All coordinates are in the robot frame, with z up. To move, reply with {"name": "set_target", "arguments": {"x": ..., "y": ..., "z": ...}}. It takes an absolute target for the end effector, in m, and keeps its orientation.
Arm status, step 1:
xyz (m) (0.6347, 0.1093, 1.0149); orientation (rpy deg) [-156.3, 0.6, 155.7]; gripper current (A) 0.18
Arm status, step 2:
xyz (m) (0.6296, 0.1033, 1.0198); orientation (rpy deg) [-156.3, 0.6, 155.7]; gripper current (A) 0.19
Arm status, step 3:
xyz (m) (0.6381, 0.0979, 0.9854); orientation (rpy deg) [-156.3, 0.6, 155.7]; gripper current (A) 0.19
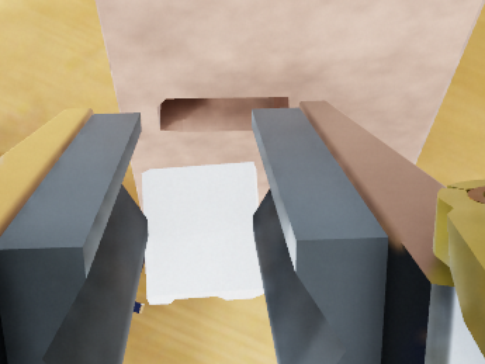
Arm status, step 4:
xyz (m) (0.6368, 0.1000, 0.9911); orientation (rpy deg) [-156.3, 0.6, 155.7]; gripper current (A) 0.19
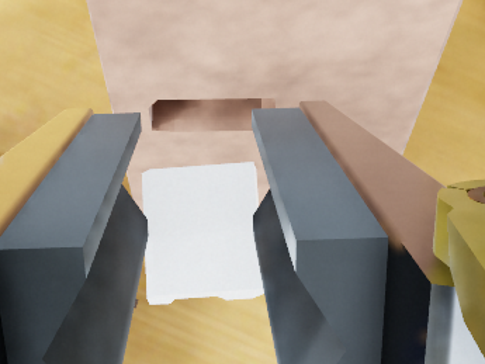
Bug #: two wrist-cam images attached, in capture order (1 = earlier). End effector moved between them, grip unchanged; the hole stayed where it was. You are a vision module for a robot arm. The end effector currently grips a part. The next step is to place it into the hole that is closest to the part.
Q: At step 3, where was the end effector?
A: (0.6381, 0.0979, 0.9854)

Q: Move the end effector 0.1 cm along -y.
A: {"name": "set_target", "arguments": {"x": 0.6368, "y": 0.0990, "z": 0.9911}}
